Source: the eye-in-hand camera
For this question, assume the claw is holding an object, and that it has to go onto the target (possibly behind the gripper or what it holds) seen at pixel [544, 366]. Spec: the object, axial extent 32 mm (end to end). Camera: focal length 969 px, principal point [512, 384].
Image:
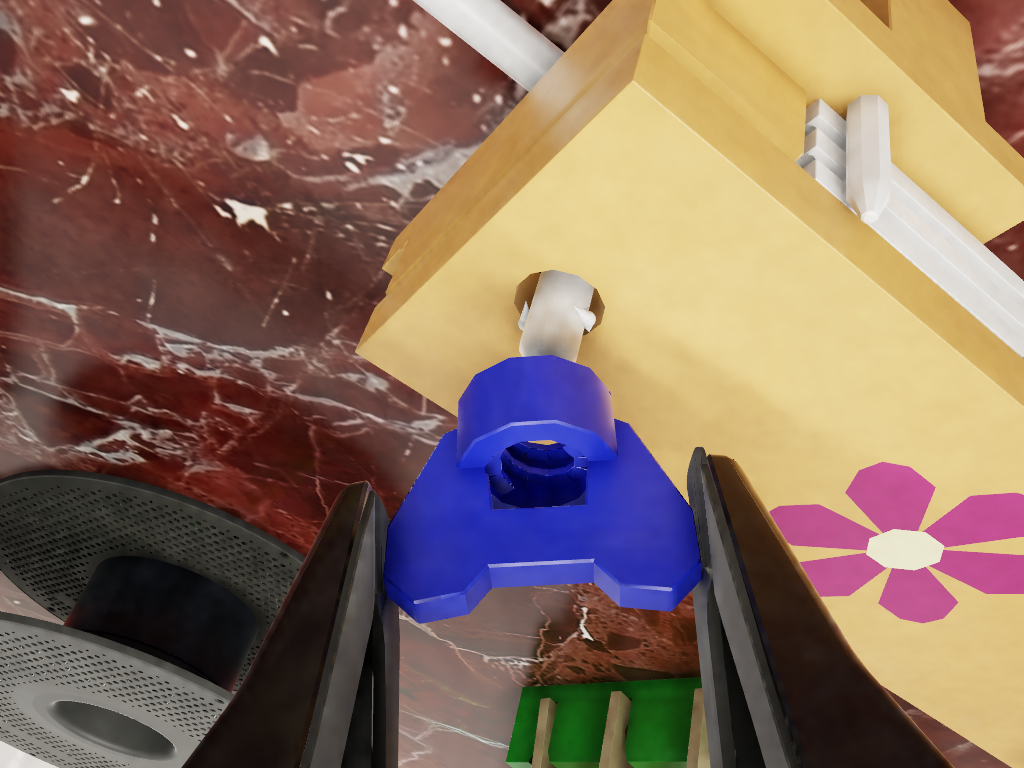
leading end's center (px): [535, 407]
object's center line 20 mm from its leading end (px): [540, 524]
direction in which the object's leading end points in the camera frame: [-0.01, -0.72, 0.70]
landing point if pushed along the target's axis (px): [552, 346]

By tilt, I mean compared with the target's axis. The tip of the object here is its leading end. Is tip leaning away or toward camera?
away

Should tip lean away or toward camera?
toward

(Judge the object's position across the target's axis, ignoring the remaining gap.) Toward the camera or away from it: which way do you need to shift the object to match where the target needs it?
Away

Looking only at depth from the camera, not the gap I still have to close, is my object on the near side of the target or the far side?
It's on the near side.

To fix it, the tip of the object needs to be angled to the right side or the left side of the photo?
It needs to be angled to the right side.

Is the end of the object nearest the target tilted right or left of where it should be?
left
